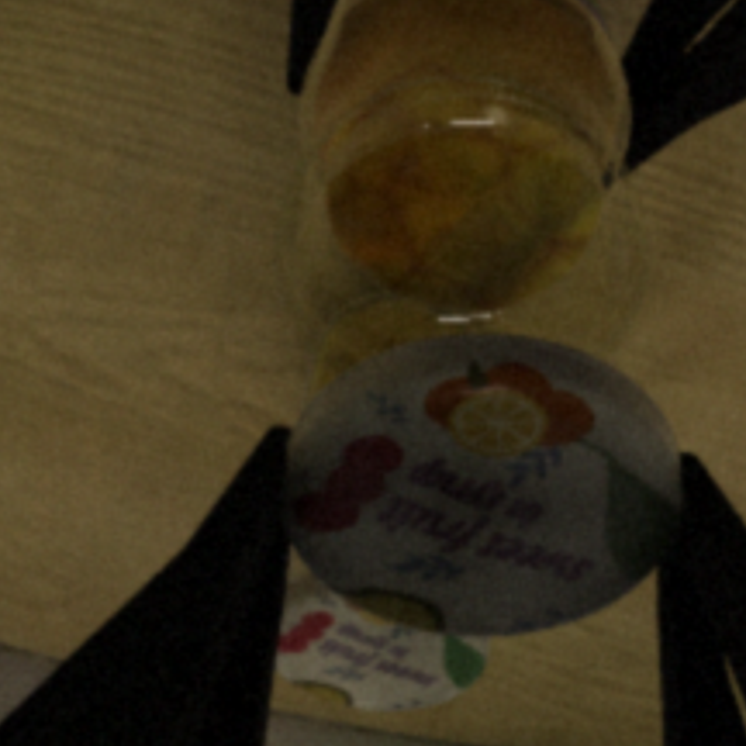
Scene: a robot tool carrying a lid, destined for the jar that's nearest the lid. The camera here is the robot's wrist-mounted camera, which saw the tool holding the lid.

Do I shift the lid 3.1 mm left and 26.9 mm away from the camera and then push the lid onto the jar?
Not yet. That move goes the wrong way. Shift the lid 3.1 mm left and 26.9 mm towards the camera. Then guide it straight on.
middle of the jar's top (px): (461, 284)
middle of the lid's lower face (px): (481, 486)
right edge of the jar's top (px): (648, 286)
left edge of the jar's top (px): (274, 285)
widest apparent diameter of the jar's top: 376 px
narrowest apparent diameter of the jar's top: 306 px
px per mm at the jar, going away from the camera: 5.7
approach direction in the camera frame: [-0.02, -0.64, 0.77]
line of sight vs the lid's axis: 47 deg
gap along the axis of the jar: 13.9 mm
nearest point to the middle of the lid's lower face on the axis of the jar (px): (460, 345)
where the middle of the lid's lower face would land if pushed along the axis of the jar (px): (481, 422)
